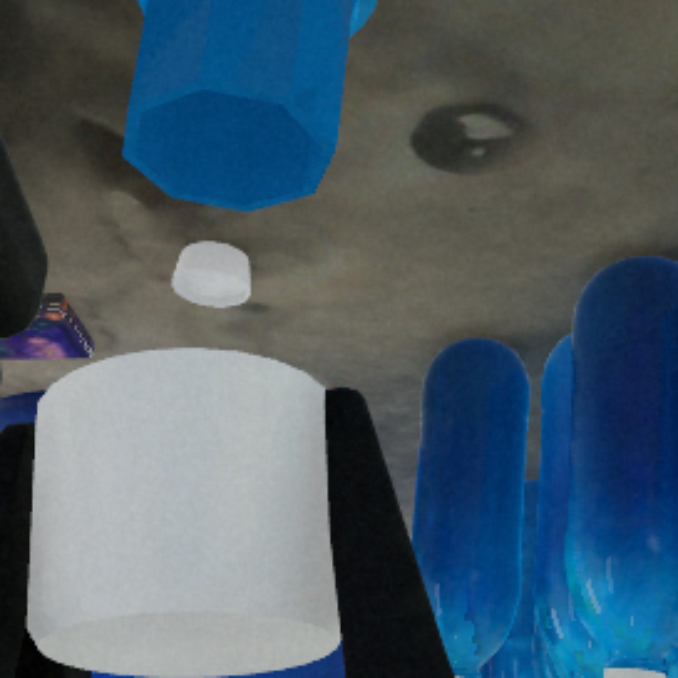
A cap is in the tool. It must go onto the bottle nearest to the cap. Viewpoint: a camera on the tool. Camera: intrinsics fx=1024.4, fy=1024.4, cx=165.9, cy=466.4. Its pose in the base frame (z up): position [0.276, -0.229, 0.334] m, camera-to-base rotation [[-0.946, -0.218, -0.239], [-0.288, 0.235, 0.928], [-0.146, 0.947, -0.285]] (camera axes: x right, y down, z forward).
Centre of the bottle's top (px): (225, 152)
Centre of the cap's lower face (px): (184, 420)
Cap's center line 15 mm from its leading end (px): (186, 558)
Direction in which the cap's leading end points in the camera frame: [-0.01, -0.92, 0.38]
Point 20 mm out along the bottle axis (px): (202, 308)

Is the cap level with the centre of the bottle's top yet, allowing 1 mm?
No
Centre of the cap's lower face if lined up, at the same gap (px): (184, 427)
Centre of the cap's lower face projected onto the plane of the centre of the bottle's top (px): (227, 140)

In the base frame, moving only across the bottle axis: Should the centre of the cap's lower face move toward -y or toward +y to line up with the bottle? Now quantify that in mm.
2 mm +y

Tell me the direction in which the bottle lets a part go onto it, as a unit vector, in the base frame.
[0.00, 0.00, -1.00]

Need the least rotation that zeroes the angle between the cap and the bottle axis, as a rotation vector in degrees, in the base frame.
[-8, 7, 0]

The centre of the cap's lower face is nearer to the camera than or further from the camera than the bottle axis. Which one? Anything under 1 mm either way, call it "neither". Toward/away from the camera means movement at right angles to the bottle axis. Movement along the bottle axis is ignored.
Nearer

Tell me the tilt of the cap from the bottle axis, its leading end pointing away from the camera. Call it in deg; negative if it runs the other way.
6

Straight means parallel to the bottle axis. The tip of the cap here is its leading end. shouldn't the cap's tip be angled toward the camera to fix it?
yes

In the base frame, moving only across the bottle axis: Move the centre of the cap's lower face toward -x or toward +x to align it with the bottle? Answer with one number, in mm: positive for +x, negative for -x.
-1

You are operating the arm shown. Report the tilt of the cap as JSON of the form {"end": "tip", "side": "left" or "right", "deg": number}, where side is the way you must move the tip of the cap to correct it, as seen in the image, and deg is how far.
{"end": "tip", "side": "right", "deg": 9}

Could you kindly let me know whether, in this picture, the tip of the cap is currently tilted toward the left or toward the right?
The tip is tilted toward the left.
